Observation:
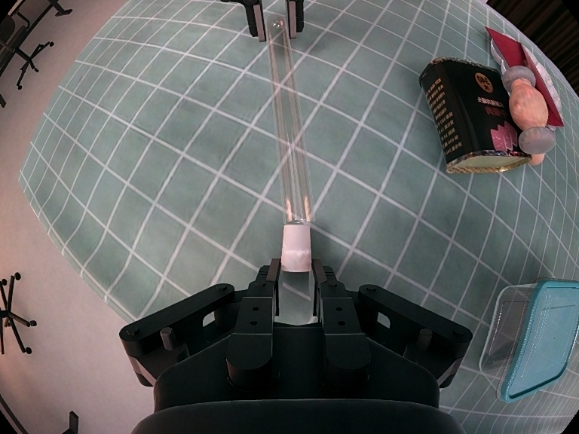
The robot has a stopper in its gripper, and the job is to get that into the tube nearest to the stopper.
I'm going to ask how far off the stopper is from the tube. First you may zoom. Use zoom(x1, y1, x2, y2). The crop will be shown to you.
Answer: zoom(230, 210, 330, 310)
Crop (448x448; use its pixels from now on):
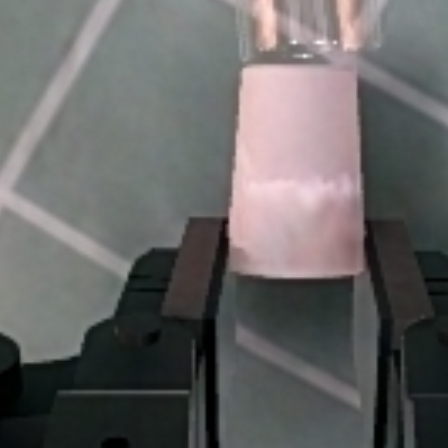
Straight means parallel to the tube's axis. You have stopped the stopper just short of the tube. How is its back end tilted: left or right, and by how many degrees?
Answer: Left, 7°
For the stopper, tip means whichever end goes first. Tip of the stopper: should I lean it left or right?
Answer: Left.
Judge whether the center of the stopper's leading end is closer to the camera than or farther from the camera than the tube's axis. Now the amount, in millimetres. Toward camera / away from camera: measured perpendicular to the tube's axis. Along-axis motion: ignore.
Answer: Unclear from this view: probably between 10.0 mm closer and 12.0 mm farther. A closer look or another angle would help.
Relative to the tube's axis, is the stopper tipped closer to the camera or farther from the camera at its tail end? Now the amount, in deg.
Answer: 1° farther
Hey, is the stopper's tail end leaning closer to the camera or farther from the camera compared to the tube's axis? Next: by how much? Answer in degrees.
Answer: 1° farther
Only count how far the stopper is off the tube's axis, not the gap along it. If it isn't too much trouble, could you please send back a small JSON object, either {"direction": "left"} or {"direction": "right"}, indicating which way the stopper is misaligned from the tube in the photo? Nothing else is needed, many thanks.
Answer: {"direction": "left"}
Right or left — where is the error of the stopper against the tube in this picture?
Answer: Left
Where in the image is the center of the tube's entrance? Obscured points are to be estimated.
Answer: (311, 52)
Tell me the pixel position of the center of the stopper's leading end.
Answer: (299, 67)
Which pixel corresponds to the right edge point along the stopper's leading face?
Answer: (356, 68)
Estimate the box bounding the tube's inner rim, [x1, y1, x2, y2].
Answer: [247, 43, 376, 61]
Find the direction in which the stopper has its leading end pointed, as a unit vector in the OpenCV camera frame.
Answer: [0.02, -1.00, 0.09]
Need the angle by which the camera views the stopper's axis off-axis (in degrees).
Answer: 87
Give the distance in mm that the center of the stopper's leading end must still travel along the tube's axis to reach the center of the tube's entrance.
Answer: 1.8 mm
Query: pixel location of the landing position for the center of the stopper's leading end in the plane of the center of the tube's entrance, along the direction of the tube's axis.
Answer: (297, 54)
